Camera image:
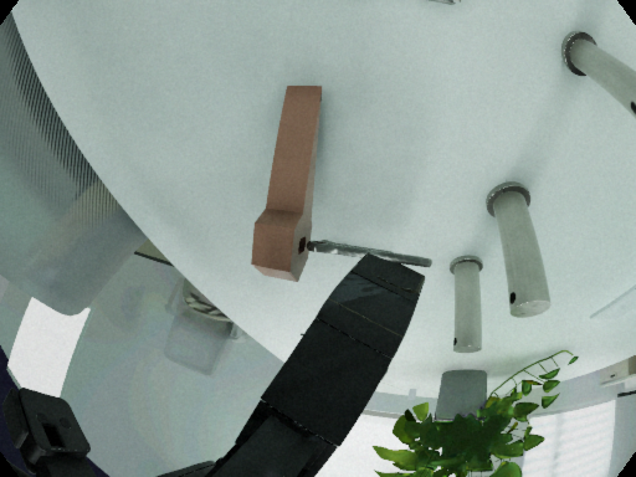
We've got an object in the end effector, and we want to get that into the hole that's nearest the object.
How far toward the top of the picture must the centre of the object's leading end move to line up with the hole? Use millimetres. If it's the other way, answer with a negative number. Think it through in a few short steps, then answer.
Leading end at (306, 244), hole at (302, 245)
Gap along the axis ≈ 1.1 mm
Pushed straight in, it lands at (304, 244)
Its miss has a component of 0.9 px toward the top of the picture
Scale that way ≈ 2.37 px/mm
Offset = 0.9 / 2.37 = 0.4 mm
Answer: -0.4
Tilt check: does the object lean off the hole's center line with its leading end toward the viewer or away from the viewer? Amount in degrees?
toward, 1°
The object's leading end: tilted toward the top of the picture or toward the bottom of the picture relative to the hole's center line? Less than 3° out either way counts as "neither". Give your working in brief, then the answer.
Leading end at (306, 244)
50 mm back along its center line: (423, 262)
If it were straight, that would be at (423, 263)
The difference has a component of 1.0 px toward the top of the picture
At about 2.41 px/mm, that's 1.0 / 2.41 = 0.4 mm
Its back end leans asin(0.4 / 50) = 0° that way
Answer: neither
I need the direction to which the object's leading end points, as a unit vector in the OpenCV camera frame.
[-0.97, -0.14, 0.18]
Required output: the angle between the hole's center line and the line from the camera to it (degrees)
76°
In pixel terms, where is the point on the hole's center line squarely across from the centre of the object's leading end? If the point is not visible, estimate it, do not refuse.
(304, 245)
